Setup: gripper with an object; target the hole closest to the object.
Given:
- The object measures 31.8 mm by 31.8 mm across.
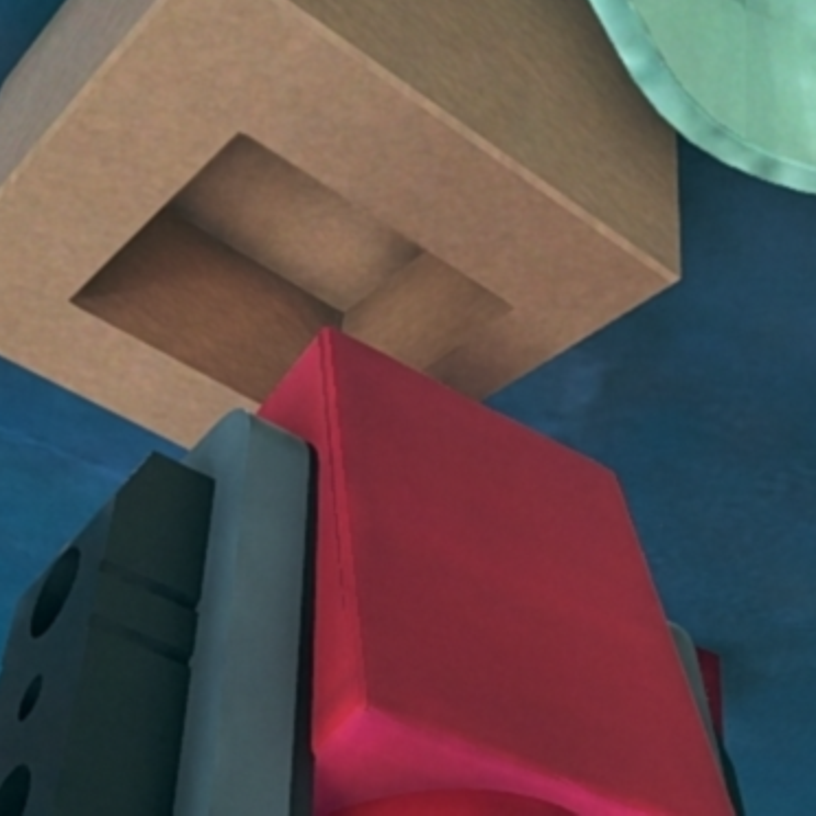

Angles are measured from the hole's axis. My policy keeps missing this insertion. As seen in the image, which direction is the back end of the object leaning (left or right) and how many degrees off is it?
Right, 10 degrees
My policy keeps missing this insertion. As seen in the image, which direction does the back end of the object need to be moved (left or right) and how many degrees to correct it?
Left, 10 degrees
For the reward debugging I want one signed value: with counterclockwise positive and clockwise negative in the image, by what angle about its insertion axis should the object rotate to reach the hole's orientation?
-3°
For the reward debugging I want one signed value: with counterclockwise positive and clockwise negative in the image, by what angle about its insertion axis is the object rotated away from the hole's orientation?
3°
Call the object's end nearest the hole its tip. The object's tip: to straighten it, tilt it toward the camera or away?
Toward, by 17°.
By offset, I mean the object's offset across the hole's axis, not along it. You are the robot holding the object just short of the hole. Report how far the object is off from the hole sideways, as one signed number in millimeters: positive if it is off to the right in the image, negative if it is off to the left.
+11.7 mm
